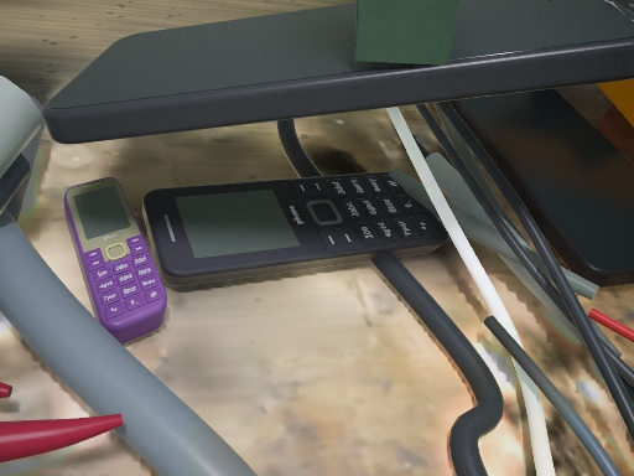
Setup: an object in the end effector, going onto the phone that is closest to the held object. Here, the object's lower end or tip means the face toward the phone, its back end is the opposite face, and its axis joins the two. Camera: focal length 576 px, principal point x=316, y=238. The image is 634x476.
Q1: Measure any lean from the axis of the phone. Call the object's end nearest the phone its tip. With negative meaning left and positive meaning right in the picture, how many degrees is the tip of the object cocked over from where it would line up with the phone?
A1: 19.1°
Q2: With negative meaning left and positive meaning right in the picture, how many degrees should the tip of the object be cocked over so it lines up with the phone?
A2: -19.1°
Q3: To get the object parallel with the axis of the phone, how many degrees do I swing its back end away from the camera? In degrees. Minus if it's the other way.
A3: -6.6
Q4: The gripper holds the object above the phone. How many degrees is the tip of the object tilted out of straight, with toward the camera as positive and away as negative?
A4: +6.6°
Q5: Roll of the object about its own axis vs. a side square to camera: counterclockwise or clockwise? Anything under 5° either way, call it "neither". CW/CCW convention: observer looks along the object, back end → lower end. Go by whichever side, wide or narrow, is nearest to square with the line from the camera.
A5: neither
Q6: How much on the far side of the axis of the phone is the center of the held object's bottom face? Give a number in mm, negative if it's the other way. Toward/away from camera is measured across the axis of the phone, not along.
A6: -0.3
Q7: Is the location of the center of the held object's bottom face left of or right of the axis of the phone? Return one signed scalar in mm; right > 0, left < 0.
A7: 3.8
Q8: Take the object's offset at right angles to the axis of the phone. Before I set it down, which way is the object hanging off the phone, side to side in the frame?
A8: Right
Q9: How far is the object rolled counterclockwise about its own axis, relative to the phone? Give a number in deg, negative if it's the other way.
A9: -22.5
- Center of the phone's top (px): x=294, y=213
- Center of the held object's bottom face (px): x=336, y=67
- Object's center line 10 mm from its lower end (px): x=332, y=35
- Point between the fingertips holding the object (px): x=392, y=31
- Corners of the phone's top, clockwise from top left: x=145, y=187, x=392, y=169, x=438, y=238, x=163, y=273
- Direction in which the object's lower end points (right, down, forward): [0.14, 0.81, 0.57]
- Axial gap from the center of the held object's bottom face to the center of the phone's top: 63.6 mm
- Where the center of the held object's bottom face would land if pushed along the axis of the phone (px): x=304, y=216
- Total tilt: 20.2°
